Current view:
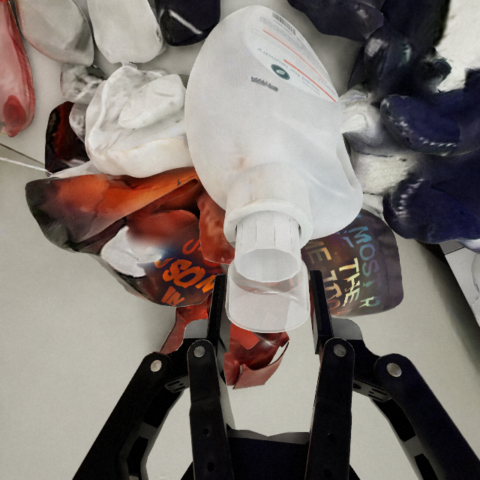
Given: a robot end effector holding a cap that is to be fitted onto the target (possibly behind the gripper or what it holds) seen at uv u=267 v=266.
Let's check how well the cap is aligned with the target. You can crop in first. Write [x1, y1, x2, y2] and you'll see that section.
[190, 210, 320, 340]
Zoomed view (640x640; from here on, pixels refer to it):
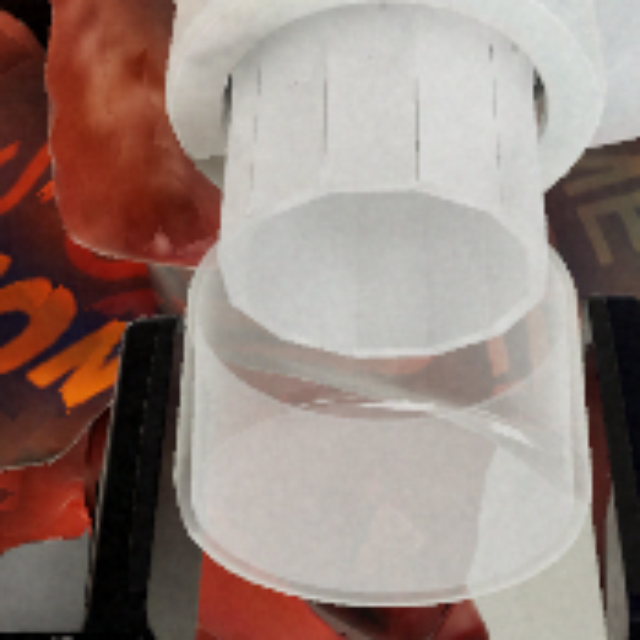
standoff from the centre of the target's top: 5.2 mm
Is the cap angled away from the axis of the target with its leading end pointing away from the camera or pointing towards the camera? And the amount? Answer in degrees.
6° away
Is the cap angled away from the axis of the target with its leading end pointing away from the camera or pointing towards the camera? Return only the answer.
away
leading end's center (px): [379, 316]
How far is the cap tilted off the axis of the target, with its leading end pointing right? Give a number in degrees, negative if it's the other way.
-1
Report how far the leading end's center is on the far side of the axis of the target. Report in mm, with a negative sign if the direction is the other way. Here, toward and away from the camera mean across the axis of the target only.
0.3
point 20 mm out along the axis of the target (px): [382, 430]
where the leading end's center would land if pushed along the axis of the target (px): [379, 279]
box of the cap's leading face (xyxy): [187, 184, 575, 422]
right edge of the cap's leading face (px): [576, 316]
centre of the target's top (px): [382, 277]
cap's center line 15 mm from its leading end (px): [380, 426]
